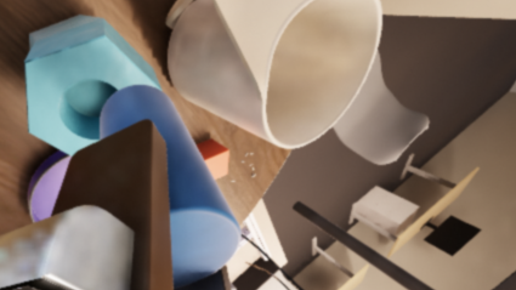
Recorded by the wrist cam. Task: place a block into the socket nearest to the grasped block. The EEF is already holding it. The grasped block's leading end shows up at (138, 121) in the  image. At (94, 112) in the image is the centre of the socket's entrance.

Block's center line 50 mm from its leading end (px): (165, 222)
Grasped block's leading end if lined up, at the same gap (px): (93, 146)

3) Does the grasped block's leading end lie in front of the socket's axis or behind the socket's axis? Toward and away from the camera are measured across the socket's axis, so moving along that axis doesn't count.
In front

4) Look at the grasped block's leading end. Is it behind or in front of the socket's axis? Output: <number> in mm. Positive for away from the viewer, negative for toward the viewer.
-10.2
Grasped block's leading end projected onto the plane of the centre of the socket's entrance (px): (131, 90)
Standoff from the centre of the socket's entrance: 27.2 mm

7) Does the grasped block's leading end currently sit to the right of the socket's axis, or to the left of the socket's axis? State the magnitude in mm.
Right, 18.4 mm

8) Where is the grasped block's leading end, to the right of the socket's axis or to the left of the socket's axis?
Right

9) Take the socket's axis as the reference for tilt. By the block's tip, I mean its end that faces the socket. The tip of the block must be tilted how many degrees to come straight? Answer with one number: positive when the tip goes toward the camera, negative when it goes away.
+4°

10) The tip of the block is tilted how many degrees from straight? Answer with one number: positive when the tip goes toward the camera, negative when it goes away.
-4°
